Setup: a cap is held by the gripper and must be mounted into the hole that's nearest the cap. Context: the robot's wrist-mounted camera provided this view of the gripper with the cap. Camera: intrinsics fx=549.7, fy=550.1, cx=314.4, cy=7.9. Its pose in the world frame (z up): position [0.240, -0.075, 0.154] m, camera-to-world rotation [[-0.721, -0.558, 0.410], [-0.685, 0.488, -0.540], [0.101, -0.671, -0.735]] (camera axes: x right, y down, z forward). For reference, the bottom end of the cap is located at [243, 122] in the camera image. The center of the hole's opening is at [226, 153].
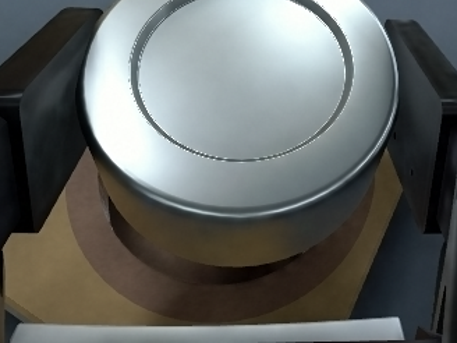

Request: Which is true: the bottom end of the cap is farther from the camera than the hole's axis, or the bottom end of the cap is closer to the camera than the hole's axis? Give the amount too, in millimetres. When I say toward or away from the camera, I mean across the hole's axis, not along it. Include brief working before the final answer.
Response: Lower end at [243, 122], hole at [226, 153]
Gap along the axis ≈ 22.1 mm
Pushed straight in, it lands at [242, 171]
Its miss has a component of 18.2 px closer to the camera
Scale that way ≈ 3.92 px/mm
Offset = 18.2 / 3.92 = 4.6 mm
Final answer: closer, 4.6 mm
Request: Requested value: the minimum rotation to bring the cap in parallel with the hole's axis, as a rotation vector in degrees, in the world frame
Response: [0, 1, 0]
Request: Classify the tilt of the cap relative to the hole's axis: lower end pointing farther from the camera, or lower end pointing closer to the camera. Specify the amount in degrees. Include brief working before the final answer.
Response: Lower end at [243, 122]
20 mm back along its center line: [244, 64]
If it were straight, that would be at [244, 63]
The difference has a component of 1.2 px closer to the camera
At about 4.56 px/mm, that's 1.2 / 4.56 = 0.3 mm
Its upper end leans asin(0.3 / 20) = 1° that way, so its lower end points farther from the camera
Final answer: farther, 1 degree
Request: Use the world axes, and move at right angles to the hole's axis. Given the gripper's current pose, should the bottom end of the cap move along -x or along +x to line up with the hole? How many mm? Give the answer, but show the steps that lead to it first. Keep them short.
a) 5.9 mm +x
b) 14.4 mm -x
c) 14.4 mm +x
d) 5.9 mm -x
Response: Move right ≈ -3.7 mm, along [-0.65, -0.76, 0.00]
Move farther from the camera ≈ 4.6 mm, along [0.76, -0.65, 0.00]
x: -3.7 × -0.65 + 4.6 × 0.76 = 5.9 mm
Final answer: a
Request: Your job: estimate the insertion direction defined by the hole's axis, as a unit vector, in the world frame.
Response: [0.00, 0.00, -1.00]
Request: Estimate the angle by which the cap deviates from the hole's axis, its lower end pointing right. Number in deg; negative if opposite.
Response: 0
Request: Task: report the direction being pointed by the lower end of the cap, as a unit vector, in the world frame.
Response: [0.01, 0.00, -1.00]
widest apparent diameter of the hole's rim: 251 px
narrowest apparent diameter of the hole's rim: 226 px
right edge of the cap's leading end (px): [377, 116]
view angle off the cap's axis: 30 degrees
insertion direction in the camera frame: [-0.10, 0.67, 0.73]
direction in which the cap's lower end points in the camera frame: [-0.11, 0.66, 0.74]
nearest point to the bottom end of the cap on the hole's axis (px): [224, 103]
